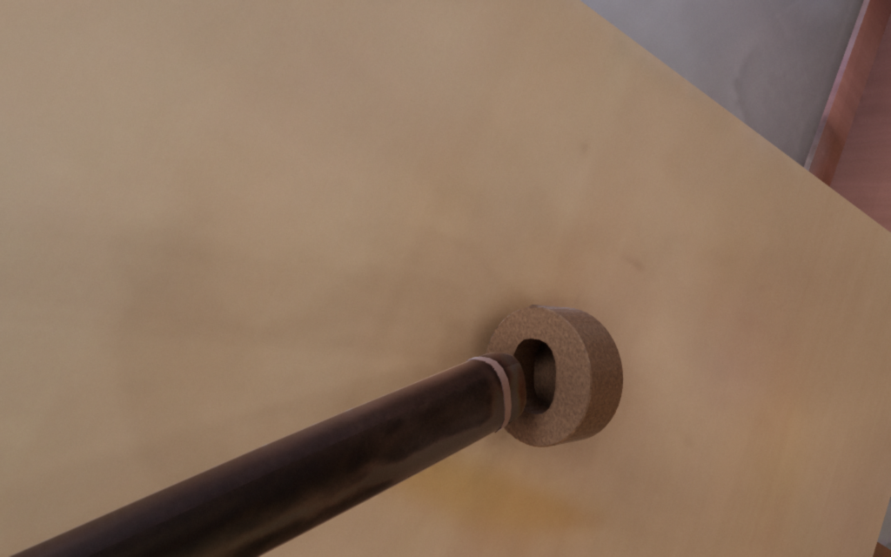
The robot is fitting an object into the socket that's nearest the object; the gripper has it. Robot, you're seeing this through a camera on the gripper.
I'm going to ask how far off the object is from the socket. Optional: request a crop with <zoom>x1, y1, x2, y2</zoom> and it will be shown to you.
<zoom>240, 207, 590, 557</zoom>
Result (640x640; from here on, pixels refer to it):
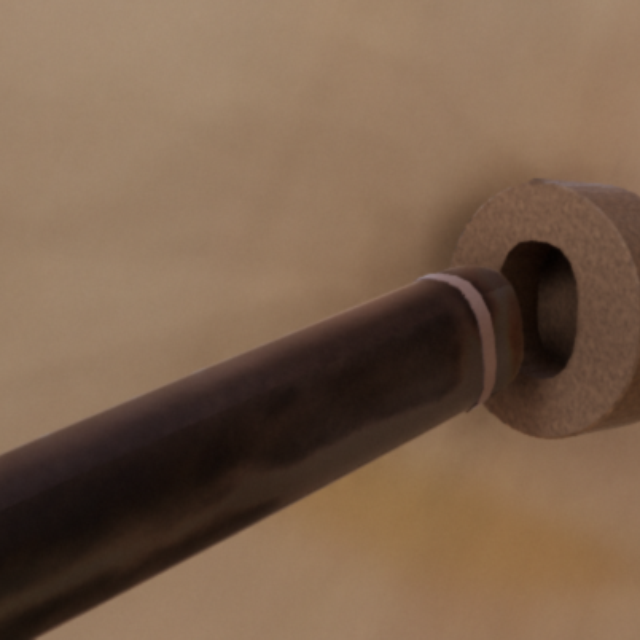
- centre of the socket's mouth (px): (535, 309)
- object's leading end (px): (489, 322)
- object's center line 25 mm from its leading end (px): (425, 353)
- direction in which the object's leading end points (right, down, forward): [0.65, -0.16, 0.74]
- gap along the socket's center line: 0.0072 m
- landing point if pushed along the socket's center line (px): (509, 320)
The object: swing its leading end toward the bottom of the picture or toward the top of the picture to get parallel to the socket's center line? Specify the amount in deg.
down, 13 degrees
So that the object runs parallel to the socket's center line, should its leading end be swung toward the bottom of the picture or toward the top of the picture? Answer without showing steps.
down
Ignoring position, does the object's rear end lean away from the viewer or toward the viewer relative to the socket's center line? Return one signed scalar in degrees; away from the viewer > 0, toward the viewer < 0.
-4
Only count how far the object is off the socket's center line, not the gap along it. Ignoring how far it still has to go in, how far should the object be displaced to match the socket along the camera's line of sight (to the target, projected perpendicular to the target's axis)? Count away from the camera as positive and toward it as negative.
-8.8 mm
